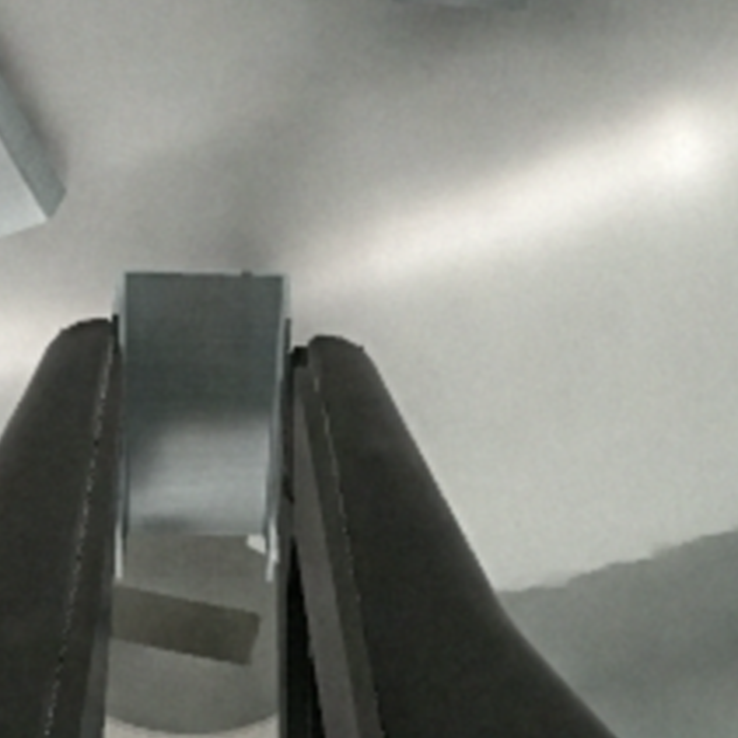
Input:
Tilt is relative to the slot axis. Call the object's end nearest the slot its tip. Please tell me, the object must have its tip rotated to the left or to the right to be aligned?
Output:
To the left.
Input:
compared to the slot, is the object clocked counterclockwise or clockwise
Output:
counterclockwise
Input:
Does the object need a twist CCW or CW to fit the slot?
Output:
It needs a 9° twist CW.
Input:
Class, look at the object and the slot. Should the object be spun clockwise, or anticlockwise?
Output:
clockwise
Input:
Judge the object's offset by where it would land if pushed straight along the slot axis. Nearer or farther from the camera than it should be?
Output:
farther
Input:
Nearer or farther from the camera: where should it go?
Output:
nearer
